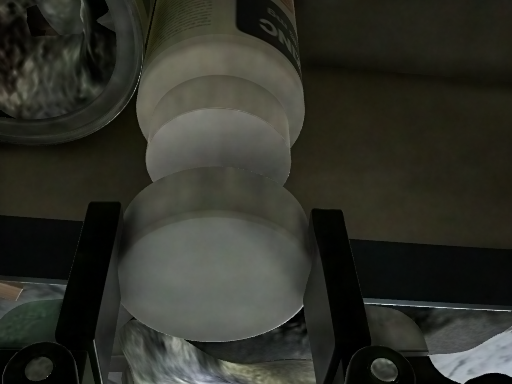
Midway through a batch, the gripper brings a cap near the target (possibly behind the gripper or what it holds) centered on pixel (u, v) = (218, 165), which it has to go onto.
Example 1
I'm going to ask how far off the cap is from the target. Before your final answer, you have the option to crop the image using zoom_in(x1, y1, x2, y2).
zoom_in(100, 70, 370, 340)
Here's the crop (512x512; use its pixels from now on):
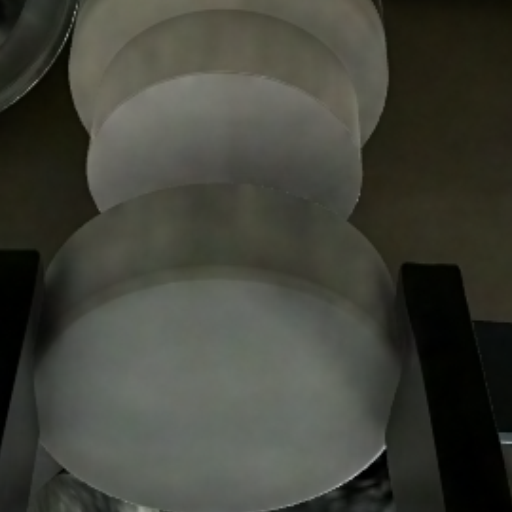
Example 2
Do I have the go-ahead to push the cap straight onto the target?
Not yet. Swing the cap's tail end 5° to the far side, pivoting on its leading end. Then slide it straight on.
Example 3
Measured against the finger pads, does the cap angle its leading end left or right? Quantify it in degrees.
0°
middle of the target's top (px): [225, 180]
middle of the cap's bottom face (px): [219, 317]
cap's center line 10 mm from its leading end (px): [217, 375]
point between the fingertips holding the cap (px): [220, 296]
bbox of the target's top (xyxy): [88, 73, 363, 271]
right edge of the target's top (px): [363, 187]
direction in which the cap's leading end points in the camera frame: [-0.04, -0.67, 0.74]
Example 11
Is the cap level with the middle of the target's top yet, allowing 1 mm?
no
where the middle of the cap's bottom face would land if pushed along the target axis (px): [224, 181]
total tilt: 5°
